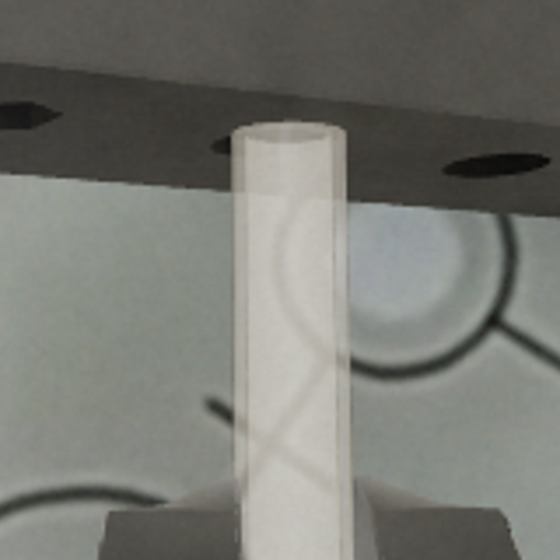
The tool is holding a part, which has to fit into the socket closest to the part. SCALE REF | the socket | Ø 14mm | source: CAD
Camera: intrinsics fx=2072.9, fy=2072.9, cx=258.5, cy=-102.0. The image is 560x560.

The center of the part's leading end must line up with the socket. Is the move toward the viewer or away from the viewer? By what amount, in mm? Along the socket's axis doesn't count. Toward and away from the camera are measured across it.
Away, 6.5 mm

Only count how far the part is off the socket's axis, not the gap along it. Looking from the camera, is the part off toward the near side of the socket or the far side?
Near side

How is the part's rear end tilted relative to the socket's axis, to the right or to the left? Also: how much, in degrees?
Left, 3.3 deg

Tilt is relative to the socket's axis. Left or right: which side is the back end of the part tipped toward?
Left

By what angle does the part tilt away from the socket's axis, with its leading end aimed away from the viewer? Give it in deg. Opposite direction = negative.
-1.0

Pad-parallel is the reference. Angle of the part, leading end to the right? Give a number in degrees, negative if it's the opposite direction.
-0.4
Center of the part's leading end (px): [288, 133]
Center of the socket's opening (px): [269, 143]
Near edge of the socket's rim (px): [267, 130]
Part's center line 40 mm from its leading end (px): [293, 499]
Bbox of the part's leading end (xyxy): [231, 121, 345, 145]
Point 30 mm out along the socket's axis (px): [287, 405]
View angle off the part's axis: 78.1 deg

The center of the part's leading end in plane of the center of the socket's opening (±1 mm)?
Yes
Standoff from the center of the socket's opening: 0.5 mm
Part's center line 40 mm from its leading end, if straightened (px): [314, 498]
